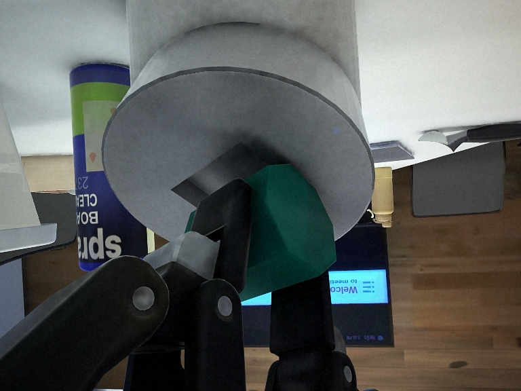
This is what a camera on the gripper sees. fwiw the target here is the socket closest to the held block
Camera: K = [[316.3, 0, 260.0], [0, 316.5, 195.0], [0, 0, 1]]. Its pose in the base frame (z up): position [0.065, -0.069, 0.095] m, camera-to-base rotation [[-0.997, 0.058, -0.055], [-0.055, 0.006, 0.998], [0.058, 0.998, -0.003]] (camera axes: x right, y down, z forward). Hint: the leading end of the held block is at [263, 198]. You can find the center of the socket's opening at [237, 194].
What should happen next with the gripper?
Move the held block 11 mm left and 3 mm to the far side. Then guide it straight in.

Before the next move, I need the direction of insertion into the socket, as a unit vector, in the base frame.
[-0.15, 0.66, -0.74]

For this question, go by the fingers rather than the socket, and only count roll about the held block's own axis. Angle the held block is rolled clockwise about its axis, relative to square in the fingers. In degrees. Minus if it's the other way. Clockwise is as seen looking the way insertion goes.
-1

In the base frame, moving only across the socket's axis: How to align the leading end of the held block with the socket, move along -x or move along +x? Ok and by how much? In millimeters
11 mm +x

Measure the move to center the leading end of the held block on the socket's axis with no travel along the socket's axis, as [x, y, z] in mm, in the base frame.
[10.9, 2.3, -0.2]

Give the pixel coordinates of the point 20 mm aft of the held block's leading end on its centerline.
[259, 238]

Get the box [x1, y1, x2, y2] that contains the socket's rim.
[170, 141, 305, 233]

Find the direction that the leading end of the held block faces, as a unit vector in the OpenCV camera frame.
[0.09, -0.72, 0.69]

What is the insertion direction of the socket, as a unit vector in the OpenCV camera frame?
[0.07, -0.74, 0.67]

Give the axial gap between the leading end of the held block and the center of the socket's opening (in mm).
2

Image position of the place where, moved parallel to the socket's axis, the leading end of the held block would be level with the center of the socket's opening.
[263, 193]

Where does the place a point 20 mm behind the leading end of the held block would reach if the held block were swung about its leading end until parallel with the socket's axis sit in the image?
[259, 239]

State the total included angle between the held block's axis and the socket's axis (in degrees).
2
